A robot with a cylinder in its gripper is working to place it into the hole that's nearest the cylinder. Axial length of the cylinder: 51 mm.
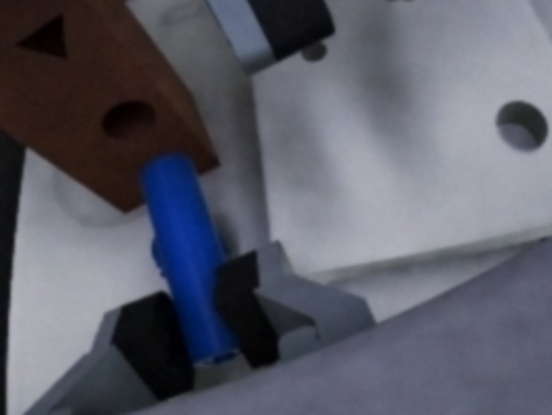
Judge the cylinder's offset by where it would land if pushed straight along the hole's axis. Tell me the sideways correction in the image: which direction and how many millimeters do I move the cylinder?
Left, 6 mm

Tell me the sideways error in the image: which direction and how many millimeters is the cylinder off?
Right, 6 mm
